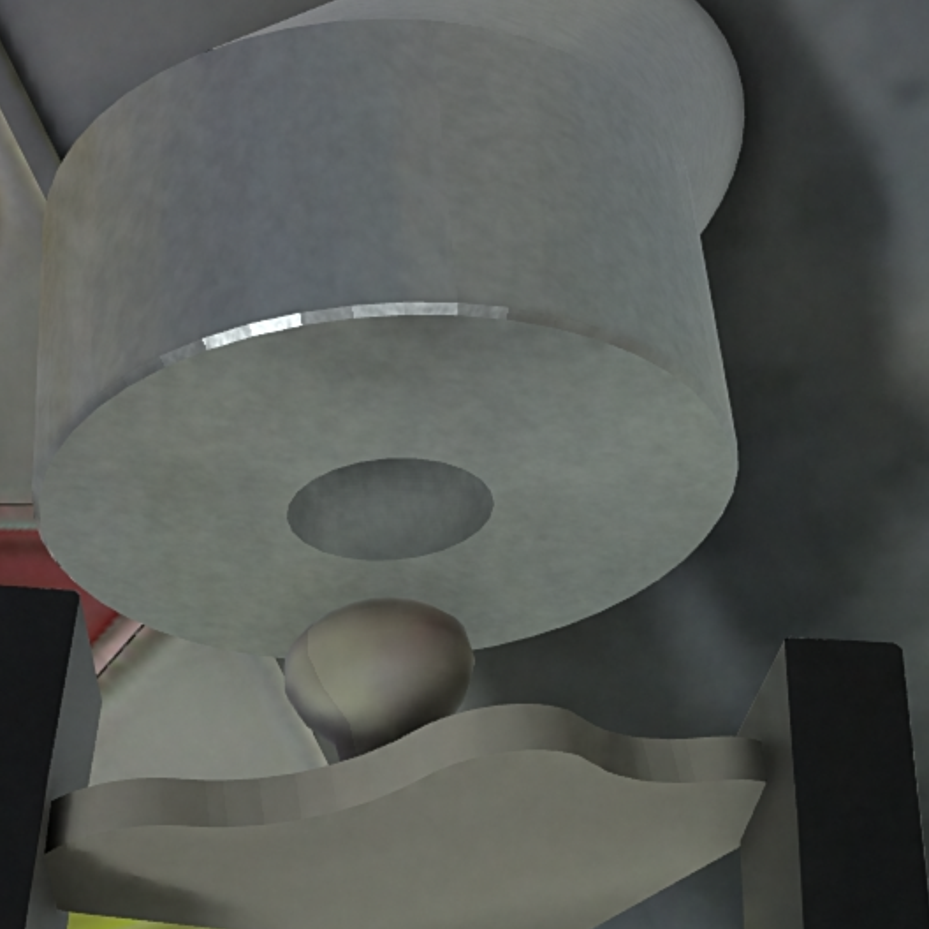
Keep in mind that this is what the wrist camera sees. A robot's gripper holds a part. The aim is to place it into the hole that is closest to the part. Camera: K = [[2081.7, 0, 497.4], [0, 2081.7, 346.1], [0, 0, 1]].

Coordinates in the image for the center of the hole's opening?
(390, 511)
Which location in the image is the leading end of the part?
(371, 621)
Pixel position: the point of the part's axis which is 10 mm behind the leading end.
(394, 758)
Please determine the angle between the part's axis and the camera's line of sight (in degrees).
62°
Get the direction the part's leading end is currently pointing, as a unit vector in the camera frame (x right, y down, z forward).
[-0.18, -0.80, 0.57]
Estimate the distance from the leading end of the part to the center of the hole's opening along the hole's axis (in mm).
12.7 mm
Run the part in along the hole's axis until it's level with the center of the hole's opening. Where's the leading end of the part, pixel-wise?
(361, 457)
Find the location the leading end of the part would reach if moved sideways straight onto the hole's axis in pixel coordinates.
(401, 670)
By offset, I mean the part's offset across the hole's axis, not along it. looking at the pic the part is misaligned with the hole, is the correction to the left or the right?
to the right
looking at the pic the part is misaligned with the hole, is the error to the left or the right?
to the left
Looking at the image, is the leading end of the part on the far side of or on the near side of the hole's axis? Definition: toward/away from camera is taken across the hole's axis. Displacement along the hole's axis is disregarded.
Near side
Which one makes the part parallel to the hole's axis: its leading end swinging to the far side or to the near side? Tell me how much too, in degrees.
Near side, 1°
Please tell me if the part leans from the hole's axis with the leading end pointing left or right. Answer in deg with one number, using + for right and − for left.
-5
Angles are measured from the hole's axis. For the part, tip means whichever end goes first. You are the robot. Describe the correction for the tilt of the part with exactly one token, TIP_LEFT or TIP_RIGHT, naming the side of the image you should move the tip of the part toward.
TIP_RIGHT
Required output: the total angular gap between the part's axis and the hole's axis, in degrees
6°
